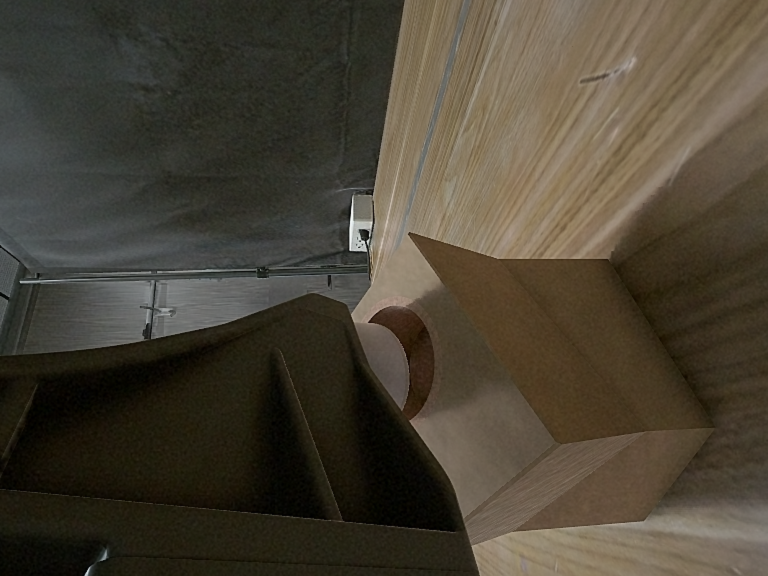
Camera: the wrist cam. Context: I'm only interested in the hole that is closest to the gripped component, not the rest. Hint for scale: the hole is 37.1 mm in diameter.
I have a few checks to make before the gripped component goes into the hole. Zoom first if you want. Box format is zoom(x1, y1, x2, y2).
zoom(280, 280, 510, 510)
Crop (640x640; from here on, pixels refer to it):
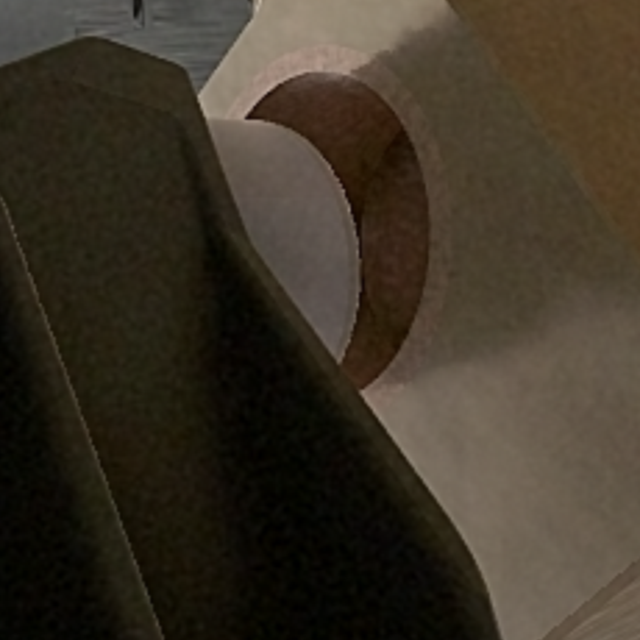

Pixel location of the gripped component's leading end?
[258, 267]

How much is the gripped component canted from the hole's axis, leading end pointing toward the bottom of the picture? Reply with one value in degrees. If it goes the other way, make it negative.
-3

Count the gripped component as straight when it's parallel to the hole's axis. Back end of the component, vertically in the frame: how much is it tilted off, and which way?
3°, down

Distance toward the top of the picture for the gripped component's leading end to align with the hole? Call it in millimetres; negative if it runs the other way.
4

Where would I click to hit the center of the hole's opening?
[308, 234]

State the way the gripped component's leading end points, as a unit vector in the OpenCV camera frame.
[0.73, 0.09, 0.68]

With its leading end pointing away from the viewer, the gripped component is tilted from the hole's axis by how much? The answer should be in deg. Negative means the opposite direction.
2

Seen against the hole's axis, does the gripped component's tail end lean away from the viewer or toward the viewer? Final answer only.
toward

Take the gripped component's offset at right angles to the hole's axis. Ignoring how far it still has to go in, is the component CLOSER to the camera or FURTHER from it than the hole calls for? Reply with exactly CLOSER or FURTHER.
FURTHER

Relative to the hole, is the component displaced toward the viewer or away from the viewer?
Away from the viewer

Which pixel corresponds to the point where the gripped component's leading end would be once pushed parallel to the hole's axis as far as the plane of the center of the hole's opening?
[270, 267]
